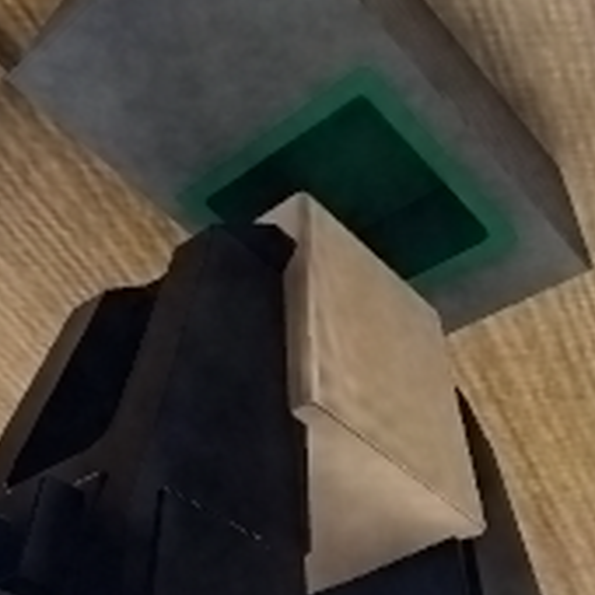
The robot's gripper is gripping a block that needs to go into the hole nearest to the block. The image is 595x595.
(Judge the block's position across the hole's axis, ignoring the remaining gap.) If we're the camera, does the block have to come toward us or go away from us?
toward us
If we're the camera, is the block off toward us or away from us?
away from us
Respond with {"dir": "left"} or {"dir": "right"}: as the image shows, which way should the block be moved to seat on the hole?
{"dir": "right"}
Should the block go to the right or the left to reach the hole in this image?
The right
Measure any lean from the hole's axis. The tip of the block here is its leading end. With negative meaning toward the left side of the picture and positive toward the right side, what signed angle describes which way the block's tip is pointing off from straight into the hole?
-5°
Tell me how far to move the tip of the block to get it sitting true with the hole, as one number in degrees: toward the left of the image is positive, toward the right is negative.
-5°
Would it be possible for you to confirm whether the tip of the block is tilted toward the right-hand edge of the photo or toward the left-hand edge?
It is tilted toward the left-hand edge.
